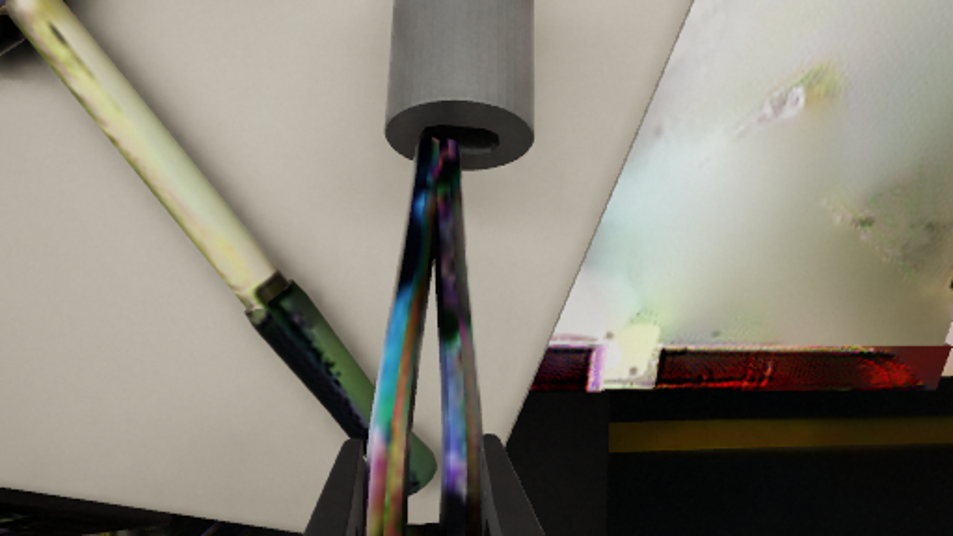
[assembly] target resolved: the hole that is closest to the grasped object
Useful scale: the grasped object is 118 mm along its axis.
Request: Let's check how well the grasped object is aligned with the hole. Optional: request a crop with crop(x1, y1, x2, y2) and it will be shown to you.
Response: crop(290, 60, 620, 390)
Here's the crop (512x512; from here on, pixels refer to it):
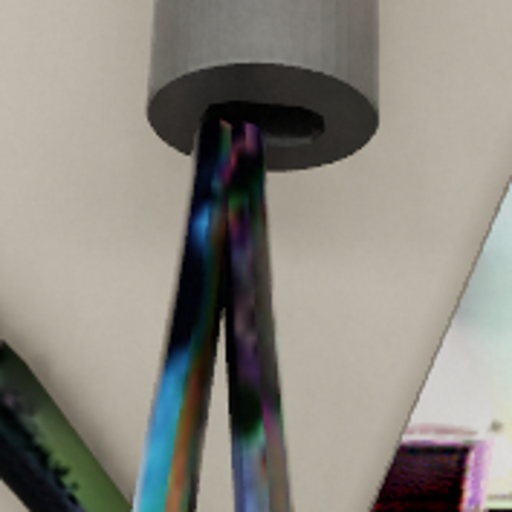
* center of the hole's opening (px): (263, 124)
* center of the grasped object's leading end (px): (229, 137)
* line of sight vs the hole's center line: 62.7°
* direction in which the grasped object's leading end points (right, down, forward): [0.01, -0.94, 0.33]
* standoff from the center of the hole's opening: 1.8 mm
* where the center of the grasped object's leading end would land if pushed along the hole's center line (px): (230, 127)
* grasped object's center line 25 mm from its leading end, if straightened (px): (223, 280)

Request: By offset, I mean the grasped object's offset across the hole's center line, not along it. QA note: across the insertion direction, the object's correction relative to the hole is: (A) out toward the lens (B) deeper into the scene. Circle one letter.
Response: A

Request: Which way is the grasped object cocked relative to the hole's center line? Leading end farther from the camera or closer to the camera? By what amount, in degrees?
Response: 5.8° farther

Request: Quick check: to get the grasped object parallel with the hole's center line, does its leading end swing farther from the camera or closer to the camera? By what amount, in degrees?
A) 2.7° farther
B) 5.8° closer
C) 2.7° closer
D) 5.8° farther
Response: B

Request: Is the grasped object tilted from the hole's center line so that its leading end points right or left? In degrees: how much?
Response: 0.3° left
